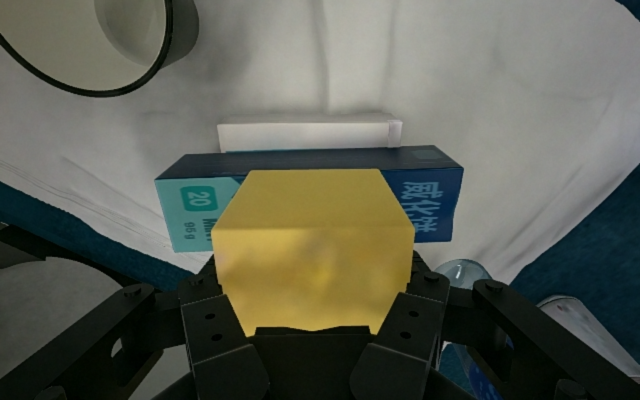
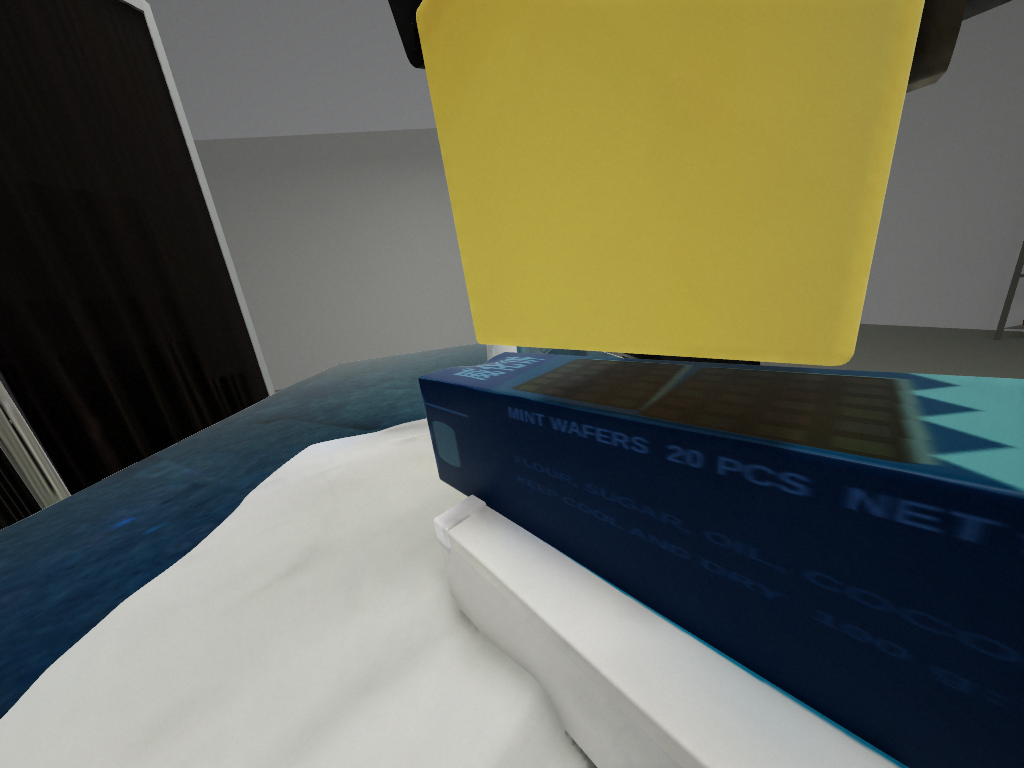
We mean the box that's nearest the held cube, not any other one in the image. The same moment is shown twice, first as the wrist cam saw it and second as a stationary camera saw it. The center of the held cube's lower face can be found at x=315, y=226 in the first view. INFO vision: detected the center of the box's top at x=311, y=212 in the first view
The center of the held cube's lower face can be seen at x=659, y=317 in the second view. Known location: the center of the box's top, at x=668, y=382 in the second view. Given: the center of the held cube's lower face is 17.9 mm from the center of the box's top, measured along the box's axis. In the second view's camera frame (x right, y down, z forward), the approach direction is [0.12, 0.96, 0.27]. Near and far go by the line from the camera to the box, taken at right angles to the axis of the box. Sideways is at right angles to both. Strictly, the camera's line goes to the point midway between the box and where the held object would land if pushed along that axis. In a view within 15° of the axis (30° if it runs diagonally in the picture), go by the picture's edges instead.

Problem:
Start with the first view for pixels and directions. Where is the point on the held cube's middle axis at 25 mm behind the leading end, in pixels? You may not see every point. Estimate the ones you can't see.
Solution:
x=315, y=248

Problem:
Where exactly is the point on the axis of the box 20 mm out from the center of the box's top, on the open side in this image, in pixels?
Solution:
x=311, y=229

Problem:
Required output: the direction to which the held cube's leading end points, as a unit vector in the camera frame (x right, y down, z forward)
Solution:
[-0.01, -0.37, 0.93]

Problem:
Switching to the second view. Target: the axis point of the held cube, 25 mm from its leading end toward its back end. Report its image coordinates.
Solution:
x=658, y=212

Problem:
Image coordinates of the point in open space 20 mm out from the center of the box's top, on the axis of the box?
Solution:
x=669, y=308

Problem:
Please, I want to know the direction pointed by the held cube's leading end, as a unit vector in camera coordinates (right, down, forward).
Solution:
[0.16, 0.93, 0.32]

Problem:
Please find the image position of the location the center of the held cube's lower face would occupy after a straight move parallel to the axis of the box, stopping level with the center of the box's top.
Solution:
x=659, y=382

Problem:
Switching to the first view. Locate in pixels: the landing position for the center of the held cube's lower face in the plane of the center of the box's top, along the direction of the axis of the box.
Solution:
x=314, y=212

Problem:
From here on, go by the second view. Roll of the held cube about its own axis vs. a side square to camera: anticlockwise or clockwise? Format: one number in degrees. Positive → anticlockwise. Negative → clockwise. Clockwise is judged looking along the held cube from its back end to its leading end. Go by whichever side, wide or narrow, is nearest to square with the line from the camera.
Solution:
-22

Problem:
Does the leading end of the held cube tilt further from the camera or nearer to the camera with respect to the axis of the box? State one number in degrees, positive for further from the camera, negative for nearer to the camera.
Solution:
+4

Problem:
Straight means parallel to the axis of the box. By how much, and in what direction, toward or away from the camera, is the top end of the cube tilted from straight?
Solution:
4° toward the camera

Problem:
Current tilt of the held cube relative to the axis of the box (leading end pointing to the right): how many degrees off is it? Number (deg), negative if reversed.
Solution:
+1

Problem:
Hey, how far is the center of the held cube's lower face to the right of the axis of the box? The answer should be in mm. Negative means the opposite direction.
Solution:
-2.2

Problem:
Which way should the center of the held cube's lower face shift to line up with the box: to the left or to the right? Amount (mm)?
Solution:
2.2 mm right

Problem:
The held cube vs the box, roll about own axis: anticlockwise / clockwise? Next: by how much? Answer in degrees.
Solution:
1° clockwise
